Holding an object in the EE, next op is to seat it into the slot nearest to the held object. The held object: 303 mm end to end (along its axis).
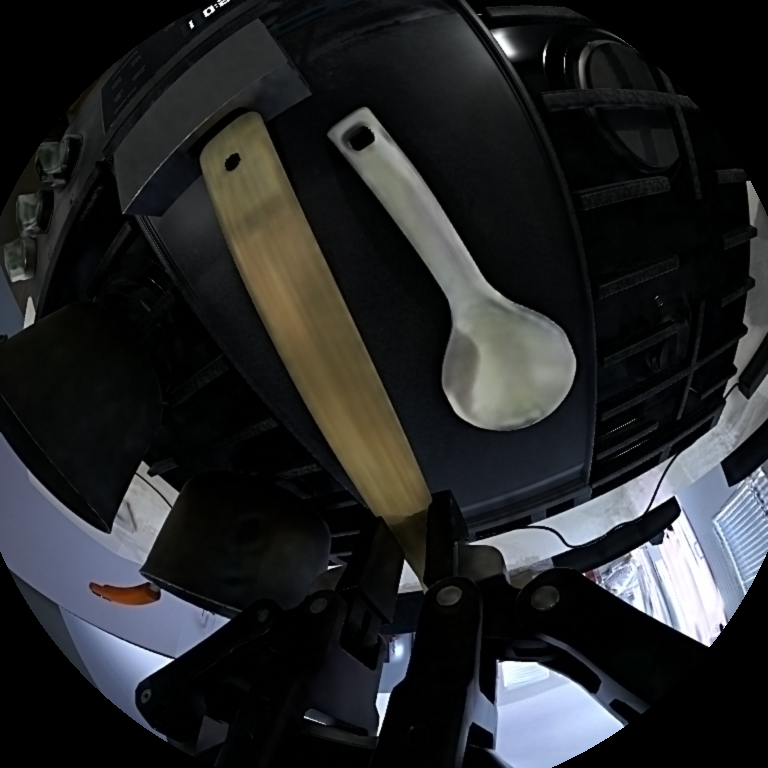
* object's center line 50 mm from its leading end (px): (271,241)
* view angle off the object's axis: 42.3°
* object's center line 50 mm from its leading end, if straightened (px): (273,245)
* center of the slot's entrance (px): (215,133)
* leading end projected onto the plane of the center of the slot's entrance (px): (224,129)
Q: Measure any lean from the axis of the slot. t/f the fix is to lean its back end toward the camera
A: false
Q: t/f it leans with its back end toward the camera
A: true
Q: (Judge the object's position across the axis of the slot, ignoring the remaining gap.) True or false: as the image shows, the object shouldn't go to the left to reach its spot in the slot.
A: False
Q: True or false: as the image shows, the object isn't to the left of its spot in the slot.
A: True
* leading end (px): (226,133)
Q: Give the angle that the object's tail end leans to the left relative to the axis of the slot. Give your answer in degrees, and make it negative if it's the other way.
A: +0.2
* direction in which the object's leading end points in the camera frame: [-0.43, -0.89, -0.18]
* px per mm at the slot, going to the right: 3.0
